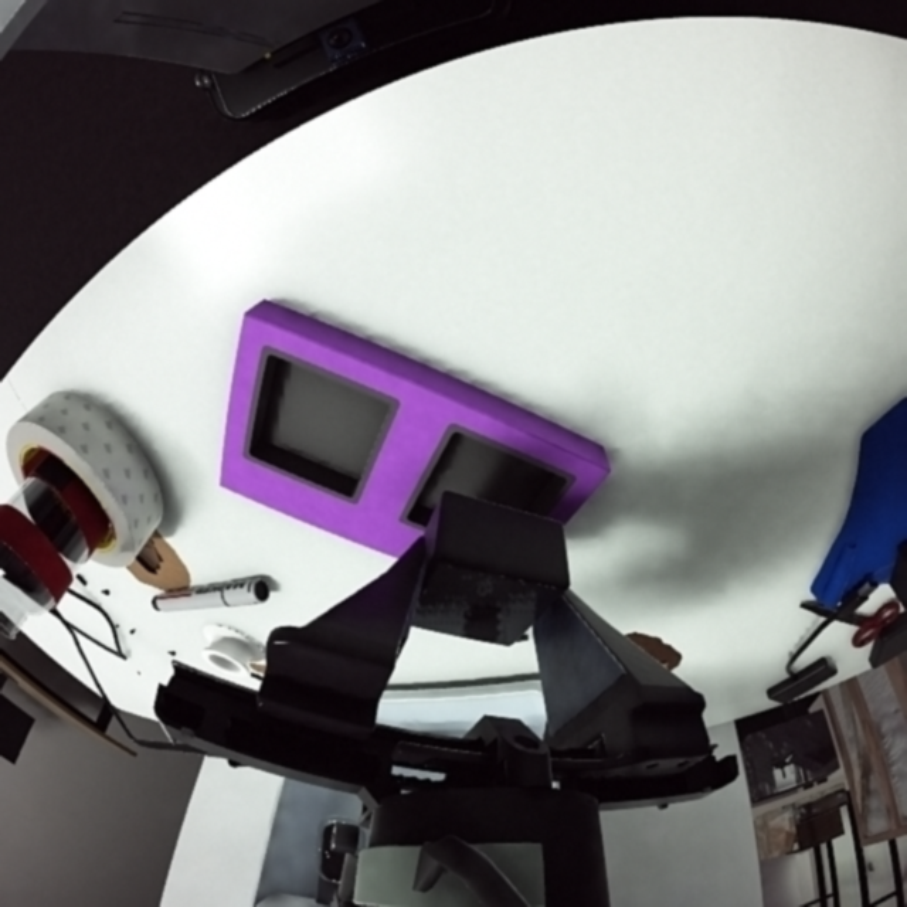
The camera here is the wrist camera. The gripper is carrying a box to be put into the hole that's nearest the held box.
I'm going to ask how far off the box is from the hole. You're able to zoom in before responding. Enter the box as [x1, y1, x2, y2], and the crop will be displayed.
[330, 410, 650, 730]
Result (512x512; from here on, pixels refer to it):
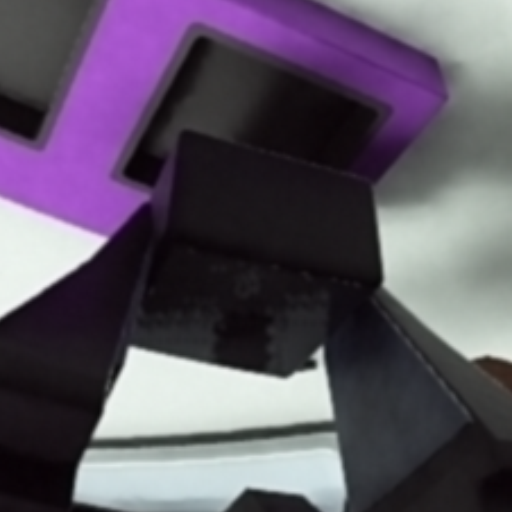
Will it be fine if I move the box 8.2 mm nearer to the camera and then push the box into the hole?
No. Tilt the box's rear end 4 degrees nearer to the camera, pivoting on its leading end. Roll it 6 degrees clockwise, as seen from its rear end. Then make that move, and push it straight in.
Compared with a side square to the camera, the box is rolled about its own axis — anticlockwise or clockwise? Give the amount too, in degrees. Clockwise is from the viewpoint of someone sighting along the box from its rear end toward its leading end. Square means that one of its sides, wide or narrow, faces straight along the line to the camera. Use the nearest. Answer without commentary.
19 degrees clockwise
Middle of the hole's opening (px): [245, 146]
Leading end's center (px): [243, 215]
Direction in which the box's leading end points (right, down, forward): [0.08, -0.64, 0.77]
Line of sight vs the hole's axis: 42 degrees
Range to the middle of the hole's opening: 18.6 cm
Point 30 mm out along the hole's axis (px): [240, 233]
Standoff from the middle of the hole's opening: 17.0 mm
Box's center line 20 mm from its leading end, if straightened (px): [240, 279]
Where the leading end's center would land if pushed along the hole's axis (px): [245, 169]
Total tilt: 4 degrees
